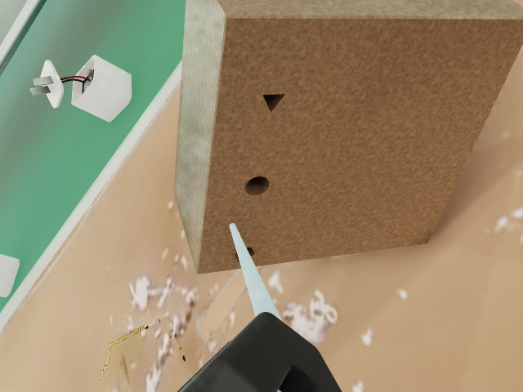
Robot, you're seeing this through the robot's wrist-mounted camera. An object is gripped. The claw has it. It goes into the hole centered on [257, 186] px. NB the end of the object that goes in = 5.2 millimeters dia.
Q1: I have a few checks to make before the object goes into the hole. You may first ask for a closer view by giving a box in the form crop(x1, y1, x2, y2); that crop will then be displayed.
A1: crop(130, 150, 340, 360)
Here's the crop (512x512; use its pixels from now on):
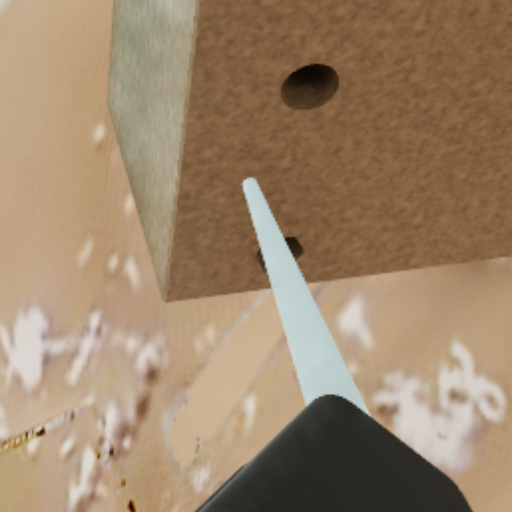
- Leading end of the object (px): [249, 183]
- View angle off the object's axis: 47°
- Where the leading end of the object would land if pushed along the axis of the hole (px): [214, 89]
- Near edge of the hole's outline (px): [302, 66]

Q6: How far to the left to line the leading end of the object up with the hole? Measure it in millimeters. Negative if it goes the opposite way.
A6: -9.6

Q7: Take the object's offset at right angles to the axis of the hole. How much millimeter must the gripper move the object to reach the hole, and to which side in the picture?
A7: 9.6 mm to the right
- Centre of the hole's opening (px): [309, 87]
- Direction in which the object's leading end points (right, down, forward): [-0.30, -0.65, 0.70]

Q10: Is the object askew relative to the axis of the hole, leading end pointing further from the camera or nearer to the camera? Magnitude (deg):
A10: Further, 1°

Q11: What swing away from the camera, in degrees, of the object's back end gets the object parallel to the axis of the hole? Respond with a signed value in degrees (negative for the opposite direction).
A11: 1
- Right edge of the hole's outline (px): [338, 75]

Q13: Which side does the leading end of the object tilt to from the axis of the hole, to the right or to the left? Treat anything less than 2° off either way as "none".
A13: none

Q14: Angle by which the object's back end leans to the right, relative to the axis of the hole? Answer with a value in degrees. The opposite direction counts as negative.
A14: 1
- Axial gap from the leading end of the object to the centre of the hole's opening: 14.3 mm

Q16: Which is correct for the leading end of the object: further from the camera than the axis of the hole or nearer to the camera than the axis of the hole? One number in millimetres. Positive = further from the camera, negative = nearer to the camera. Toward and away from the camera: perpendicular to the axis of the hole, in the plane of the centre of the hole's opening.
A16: -5.1

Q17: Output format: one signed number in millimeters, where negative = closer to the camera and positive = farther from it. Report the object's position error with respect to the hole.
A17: -5.1
